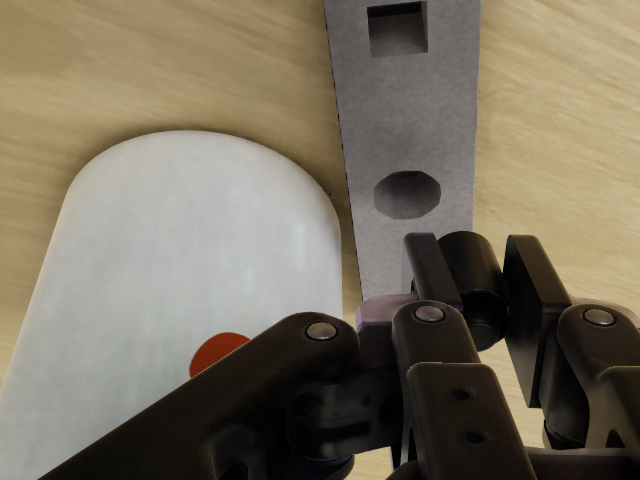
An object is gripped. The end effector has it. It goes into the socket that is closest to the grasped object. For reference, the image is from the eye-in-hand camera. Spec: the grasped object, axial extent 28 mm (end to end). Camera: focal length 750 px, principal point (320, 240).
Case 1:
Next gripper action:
Tilt the object's rear end 11° away from the camera, pivoting on its leading end. Move the object 11.3 mm left and 1.6 mm away from the camera. Then push it straight in.
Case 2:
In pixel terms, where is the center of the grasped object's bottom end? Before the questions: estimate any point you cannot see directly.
(460, 256)
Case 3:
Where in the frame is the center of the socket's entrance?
(406, 195)
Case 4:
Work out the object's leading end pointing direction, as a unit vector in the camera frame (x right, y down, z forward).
[0.03, -0.60, 0.80]
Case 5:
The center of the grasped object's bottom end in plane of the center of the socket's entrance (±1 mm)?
No
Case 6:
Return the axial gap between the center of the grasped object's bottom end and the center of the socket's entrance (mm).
24.7
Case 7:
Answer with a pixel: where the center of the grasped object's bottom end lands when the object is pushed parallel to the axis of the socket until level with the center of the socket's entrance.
(449, 185)
